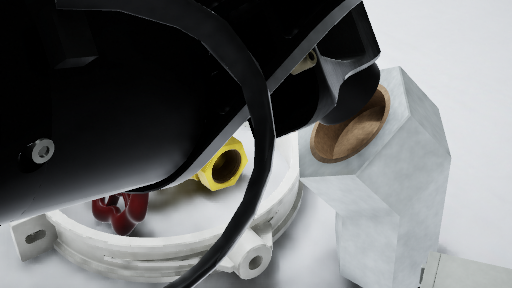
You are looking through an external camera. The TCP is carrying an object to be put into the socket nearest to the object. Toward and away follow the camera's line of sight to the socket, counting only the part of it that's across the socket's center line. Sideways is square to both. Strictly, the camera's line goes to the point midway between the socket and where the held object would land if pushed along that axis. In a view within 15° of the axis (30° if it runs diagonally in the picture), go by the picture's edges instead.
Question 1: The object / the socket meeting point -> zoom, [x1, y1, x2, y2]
[250, 40, 440, 230]
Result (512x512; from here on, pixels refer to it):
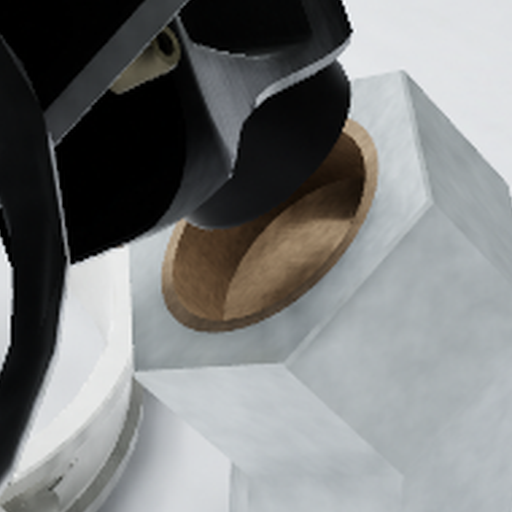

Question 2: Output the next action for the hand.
Tilt the object's rear end 2.1 degrees closer to the camera, pivoting on its leading end. Move the object 6.8 mm down in the image and 2.5 mm farther from the camera. Then push it straight in.

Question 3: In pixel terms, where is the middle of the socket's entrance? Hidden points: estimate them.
[266, 221]

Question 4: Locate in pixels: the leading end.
[266, 146]

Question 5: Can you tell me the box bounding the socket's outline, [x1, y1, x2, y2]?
[173, 126, 365, 319]

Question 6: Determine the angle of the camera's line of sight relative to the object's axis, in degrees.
59.2 degrees

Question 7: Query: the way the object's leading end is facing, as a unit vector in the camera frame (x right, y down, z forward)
[0.67, 0.58, 0.47]

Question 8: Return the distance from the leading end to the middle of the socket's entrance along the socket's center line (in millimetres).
9.8 mm

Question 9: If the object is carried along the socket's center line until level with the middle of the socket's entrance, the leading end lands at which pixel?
[311, 191]

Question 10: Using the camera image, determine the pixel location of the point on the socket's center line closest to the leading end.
[220, 177]

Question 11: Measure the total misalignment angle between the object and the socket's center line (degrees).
2.1 degrees
